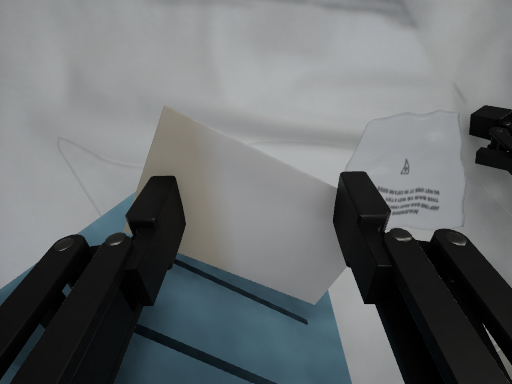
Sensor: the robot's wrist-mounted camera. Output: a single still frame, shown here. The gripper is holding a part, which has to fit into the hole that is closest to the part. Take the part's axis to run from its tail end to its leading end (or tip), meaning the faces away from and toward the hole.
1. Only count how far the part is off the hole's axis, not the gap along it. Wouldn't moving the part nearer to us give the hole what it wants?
No

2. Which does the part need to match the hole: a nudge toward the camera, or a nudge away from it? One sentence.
It needs a nudge away from the camera.

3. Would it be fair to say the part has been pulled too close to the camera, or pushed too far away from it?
pulled

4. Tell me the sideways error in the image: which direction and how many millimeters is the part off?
Left, 2.1 mm

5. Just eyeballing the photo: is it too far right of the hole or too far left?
It's too far left.

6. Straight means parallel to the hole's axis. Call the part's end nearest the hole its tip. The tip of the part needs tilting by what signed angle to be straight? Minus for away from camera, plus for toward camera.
+4°

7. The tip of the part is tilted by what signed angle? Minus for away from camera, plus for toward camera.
-4°

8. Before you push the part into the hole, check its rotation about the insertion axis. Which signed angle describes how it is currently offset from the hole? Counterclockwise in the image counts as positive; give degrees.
+5°
